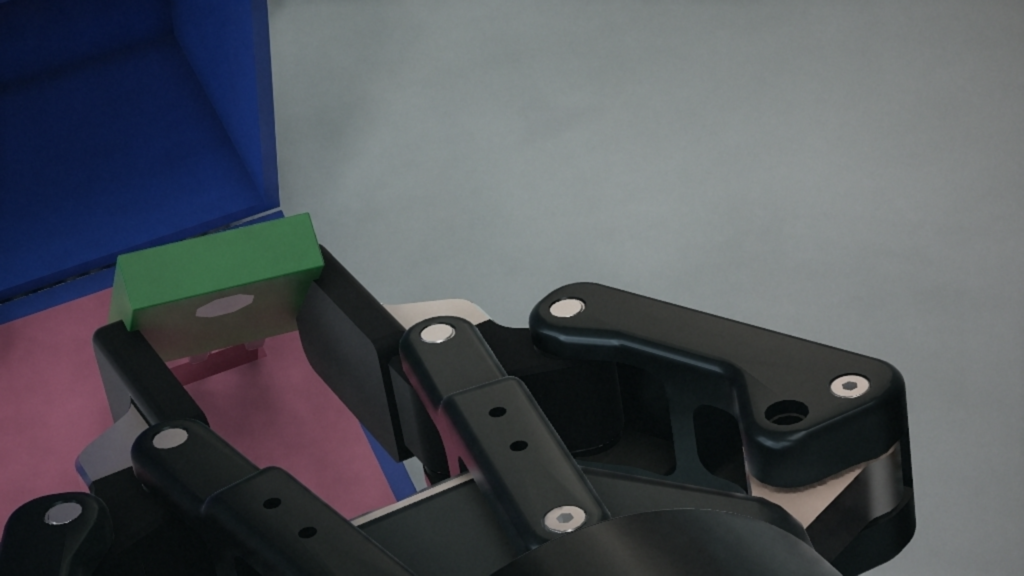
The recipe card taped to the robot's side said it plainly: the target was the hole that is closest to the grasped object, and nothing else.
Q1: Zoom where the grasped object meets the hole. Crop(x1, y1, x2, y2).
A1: crop(0, 70, 410, 480)
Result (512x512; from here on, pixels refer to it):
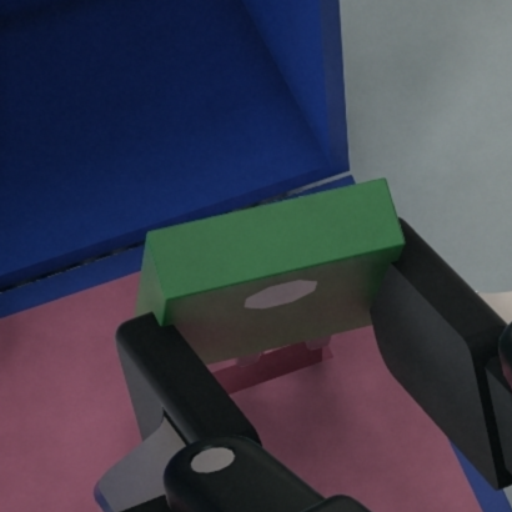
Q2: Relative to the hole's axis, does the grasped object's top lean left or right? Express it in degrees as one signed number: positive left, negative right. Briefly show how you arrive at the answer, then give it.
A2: Leading end at (242,362)
50 mm back along its center line: (274,248)
If it were straight, that would be at (239,173)
The difference has a component of 33.4 px right
At about 8.23 px/mm, that's 33.4 / 8.23 = 4.1 mm
Its top leans asin(4.1 / 50) = 5° that way, so its leading end points left
Answer: -5
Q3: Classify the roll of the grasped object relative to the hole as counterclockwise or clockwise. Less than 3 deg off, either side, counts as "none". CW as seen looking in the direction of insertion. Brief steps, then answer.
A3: Across its leading end, its midline runs from (165,381) to (319,344)
Matched to the hole, that would run from (167,388) to (316,336)
So it's rolled about 6° clockwise
Answer: clockwise
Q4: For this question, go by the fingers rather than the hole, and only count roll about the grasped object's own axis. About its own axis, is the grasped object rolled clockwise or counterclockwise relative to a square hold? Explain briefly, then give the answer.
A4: Across its leading end, its midline runs from (165,381) to (319,344)
Square in the fingers, that would run from (168,391) to (315,334)
So it's rolled about 8° clockwise
Answer: clockwise
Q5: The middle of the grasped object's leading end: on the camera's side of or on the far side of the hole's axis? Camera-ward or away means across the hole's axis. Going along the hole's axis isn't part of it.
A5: far side
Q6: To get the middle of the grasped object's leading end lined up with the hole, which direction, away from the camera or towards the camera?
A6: towards
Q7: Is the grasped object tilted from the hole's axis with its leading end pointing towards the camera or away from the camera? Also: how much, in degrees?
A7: away, 12 deg
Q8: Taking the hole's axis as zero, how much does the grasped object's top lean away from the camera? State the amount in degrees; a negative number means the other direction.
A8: -12
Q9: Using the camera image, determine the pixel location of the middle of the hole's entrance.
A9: (244,375)
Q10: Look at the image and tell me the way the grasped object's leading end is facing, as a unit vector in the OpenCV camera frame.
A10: [-0.20, 0.31, 0.93]
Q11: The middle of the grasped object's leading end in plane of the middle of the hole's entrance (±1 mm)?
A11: yes
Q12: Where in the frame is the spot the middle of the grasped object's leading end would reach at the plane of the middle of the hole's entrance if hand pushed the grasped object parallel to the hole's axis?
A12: (242,364)
